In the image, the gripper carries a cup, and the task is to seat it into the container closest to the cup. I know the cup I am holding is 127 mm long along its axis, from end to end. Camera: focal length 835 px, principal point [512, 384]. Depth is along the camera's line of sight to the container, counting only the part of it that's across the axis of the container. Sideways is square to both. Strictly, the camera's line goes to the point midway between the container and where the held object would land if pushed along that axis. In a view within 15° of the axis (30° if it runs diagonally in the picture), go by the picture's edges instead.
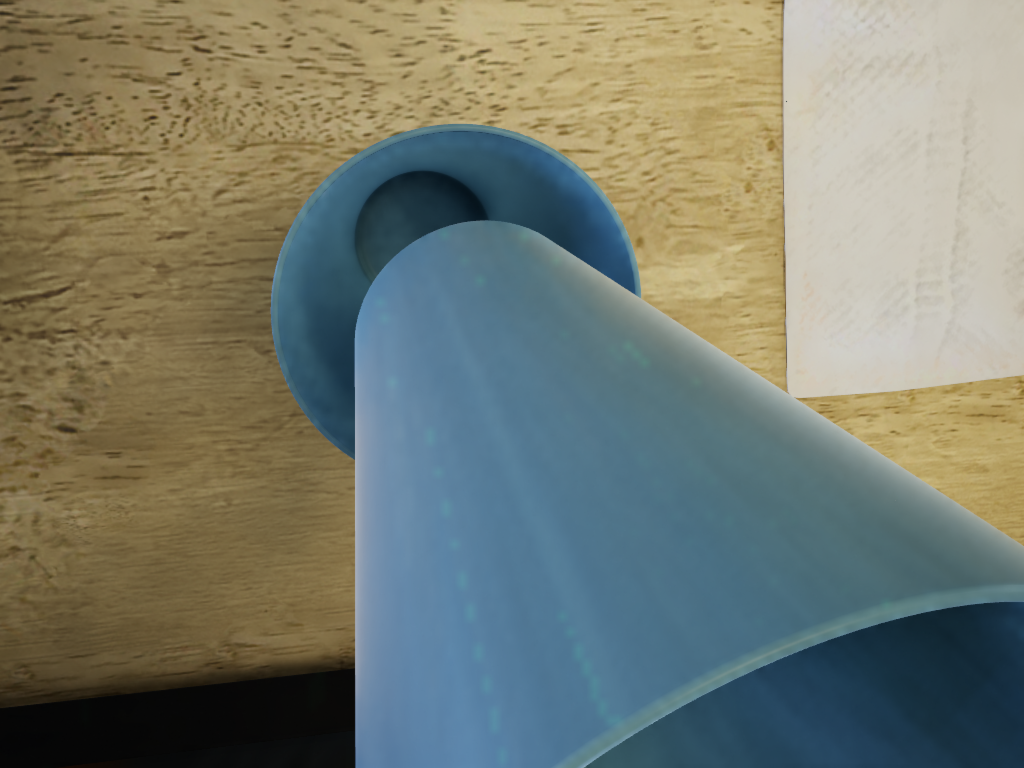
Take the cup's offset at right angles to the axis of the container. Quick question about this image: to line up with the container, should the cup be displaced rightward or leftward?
It should be displaced leftward.
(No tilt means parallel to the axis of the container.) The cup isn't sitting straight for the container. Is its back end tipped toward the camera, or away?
Away
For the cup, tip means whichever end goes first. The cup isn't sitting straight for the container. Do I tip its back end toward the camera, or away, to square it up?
Toward
